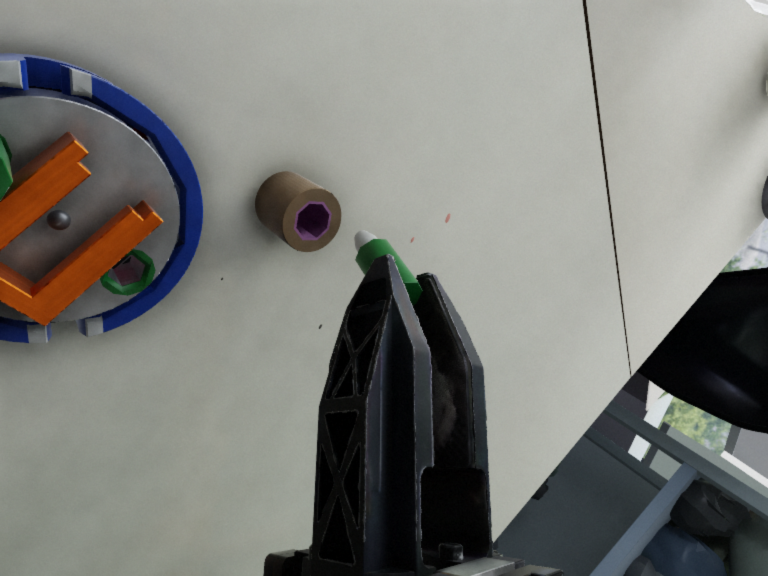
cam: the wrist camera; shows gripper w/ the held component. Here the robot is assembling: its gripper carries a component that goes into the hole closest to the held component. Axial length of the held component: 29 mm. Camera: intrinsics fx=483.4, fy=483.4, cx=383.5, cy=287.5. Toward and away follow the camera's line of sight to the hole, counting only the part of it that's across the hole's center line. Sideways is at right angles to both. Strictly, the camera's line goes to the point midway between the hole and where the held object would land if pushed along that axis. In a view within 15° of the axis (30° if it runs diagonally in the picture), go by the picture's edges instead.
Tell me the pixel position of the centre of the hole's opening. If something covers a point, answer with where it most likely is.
(313, 221)
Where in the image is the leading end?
(360, 236)
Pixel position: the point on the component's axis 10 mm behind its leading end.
(374, 255)
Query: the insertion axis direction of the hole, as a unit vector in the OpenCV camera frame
[-0.59, -0.42, 0.69]
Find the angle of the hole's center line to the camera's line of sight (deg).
35
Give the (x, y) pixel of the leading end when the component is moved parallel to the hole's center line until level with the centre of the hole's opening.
(326, 214)
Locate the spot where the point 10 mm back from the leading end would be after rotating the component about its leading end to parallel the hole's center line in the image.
(379, 247)
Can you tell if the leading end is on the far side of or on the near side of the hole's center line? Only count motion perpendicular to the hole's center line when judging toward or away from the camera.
far side
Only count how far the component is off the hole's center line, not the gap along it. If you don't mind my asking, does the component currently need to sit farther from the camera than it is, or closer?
closer
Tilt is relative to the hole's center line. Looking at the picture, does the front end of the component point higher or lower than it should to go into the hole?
higher
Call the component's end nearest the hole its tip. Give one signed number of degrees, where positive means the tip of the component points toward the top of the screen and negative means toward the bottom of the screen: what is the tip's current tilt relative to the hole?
16
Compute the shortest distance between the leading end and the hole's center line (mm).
5
